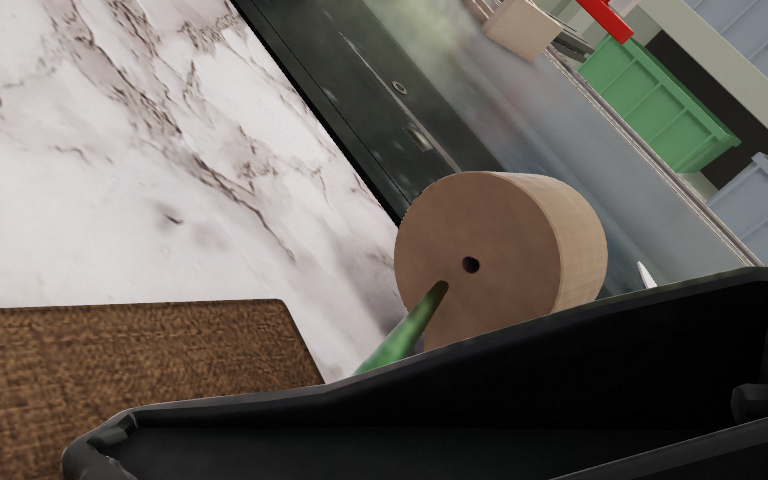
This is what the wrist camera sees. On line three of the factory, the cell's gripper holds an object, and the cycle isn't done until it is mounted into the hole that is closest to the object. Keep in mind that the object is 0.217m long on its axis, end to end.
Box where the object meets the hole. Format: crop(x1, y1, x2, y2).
crop(330, 180, 500, 350)
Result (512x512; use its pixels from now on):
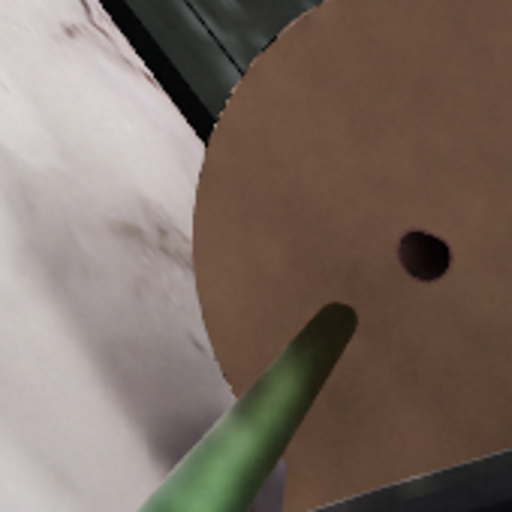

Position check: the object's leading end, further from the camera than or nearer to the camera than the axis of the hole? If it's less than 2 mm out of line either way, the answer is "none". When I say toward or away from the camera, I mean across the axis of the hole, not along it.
none

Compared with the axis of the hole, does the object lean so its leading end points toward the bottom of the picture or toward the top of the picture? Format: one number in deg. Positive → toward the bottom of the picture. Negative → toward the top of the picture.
-15

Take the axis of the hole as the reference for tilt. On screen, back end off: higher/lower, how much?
Lower, 15°

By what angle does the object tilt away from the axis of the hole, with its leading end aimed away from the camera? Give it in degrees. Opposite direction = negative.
13
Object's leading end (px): x=342, y=313
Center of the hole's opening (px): x=423, y=256
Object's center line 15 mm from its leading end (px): x=293, y=385
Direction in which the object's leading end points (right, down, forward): [0.31, -0.27, 0.91]
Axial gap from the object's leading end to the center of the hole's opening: 15.3 mm
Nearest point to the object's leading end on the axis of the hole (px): x=331, y=275
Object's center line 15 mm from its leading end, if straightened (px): x=236, y=338
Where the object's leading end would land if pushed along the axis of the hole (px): x=434, y=291
